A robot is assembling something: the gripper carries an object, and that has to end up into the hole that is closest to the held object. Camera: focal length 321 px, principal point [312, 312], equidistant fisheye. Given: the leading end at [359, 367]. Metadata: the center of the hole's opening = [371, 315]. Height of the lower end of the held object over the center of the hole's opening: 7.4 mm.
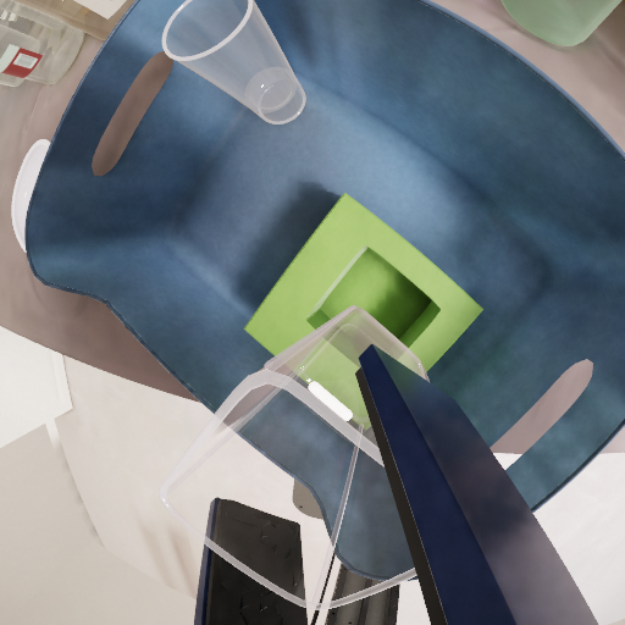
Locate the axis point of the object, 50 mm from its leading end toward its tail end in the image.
[338, 424]

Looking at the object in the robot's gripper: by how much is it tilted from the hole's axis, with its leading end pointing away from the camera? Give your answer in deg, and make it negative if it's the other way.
1

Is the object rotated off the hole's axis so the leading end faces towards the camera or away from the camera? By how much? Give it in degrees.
Away, 1°

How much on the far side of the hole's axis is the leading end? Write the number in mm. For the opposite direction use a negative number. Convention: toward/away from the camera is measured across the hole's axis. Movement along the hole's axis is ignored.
21.7

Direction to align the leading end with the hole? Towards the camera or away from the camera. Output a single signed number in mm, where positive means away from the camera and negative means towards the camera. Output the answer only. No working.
-21.7

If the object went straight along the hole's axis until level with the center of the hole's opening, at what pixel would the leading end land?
[361, 361]

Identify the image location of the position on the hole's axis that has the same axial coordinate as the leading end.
[370, 318]

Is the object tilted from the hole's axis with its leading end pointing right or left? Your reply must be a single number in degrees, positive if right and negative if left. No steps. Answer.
1

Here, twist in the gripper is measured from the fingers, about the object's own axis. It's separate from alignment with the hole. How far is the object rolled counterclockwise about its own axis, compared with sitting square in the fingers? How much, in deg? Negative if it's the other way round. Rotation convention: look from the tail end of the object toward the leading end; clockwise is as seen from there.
0

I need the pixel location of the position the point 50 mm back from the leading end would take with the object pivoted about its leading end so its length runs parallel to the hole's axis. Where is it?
[340, 427]

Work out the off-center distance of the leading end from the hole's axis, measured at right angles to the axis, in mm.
21.7 mm
